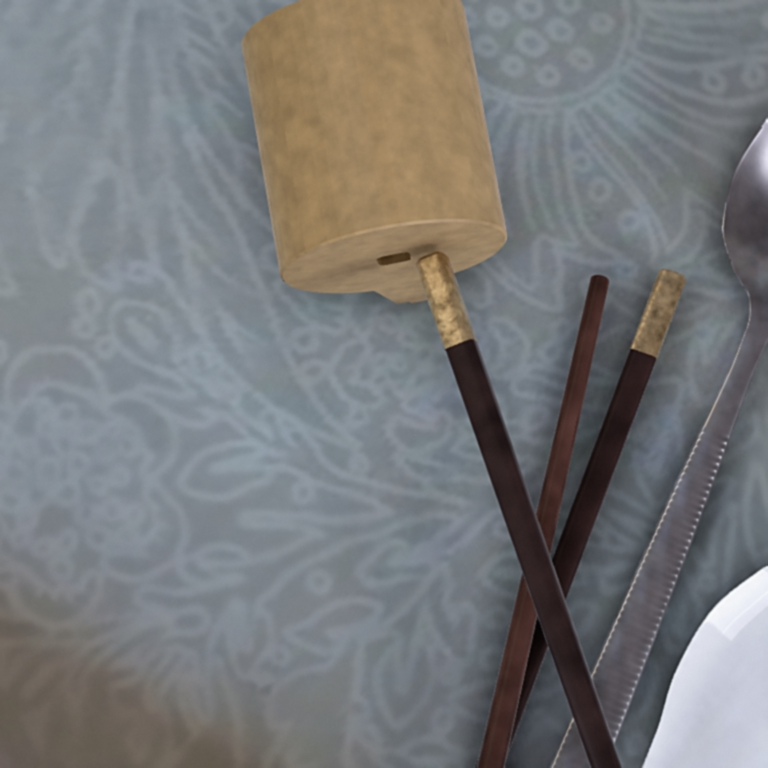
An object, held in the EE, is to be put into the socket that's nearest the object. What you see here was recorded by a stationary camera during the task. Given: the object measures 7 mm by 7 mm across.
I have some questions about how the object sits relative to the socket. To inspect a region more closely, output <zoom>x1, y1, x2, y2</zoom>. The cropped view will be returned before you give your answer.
<zoom>360, 180, 570, 390</zoom>
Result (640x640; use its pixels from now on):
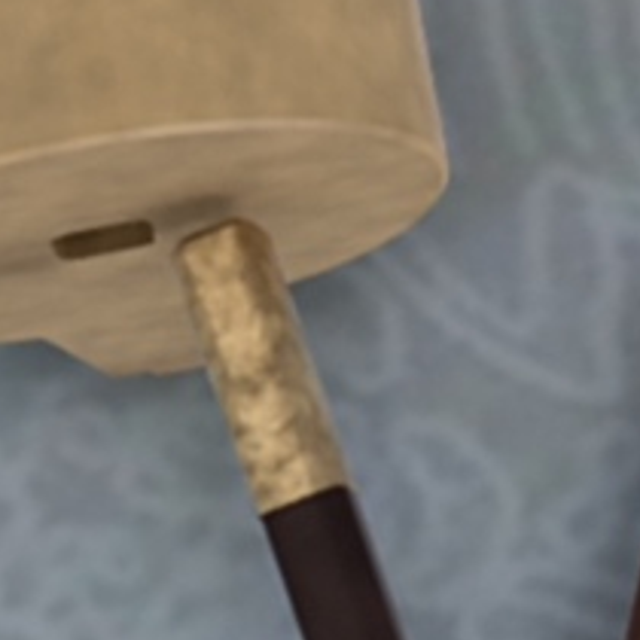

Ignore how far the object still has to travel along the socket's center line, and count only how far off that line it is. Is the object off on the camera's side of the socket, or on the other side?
the camera's side

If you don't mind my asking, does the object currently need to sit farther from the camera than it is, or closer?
farther

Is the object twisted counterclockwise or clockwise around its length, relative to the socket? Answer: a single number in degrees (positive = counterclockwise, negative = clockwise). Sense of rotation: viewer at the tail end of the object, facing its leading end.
8

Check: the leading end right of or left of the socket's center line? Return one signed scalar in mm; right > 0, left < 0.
8

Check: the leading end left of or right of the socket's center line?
right

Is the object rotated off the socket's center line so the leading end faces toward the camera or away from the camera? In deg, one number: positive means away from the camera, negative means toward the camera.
1

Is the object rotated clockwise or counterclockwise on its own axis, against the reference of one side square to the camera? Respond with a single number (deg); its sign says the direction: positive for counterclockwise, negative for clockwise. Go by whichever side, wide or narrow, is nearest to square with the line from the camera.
10

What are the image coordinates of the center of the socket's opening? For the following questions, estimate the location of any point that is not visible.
(104, 240)

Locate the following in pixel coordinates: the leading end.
(215, 234)

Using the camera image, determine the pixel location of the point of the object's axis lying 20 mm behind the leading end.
(300, 482)

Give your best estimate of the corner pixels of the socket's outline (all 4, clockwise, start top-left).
(46, 238), (148, 217), (161, 242), (61, 263)

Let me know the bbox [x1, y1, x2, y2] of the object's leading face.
[159, 207, 270, 261]

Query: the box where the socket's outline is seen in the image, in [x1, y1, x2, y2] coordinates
[46, 217, 161, 263]

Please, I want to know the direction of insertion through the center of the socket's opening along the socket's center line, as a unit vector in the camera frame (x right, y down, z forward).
[-0.17, -0.96, 0.22]

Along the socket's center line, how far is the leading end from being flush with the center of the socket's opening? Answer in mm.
2 mm

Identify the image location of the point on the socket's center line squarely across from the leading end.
(110, 272)

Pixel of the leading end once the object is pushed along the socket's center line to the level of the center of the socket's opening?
(209, 202)
